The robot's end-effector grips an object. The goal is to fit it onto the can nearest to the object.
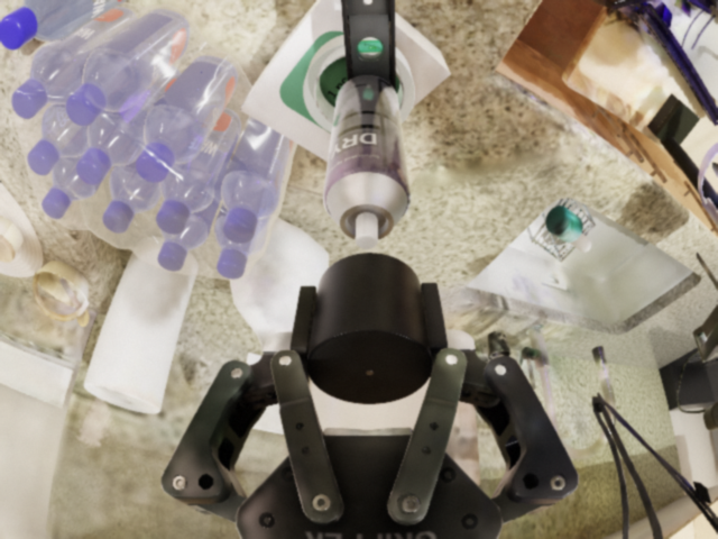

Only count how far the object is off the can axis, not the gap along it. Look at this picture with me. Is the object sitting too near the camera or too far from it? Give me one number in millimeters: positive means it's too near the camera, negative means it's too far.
-6.1 mm
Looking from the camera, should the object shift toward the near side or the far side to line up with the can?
Near side
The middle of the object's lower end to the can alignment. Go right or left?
Left
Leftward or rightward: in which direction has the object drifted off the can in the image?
Rightward
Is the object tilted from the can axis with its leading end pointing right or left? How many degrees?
0°
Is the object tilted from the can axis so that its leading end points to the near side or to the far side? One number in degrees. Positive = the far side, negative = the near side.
15
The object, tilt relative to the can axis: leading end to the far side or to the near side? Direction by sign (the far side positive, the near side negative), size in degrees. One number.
15
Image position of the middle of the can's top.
(366, 243)
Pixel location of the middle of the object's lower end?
(369, 294)
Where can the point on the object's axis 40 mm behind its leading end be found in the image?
(369, 358)
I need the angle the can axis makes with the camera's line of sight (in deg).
50°
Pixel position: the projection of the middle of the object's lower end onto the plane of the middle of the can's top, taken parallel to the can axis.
(369, 250)
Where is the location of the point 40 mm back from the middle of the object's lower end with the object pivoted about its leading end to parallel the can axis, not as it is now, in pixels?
(369, 370)
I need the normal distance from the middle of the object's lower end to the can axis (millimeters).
6.3 mm
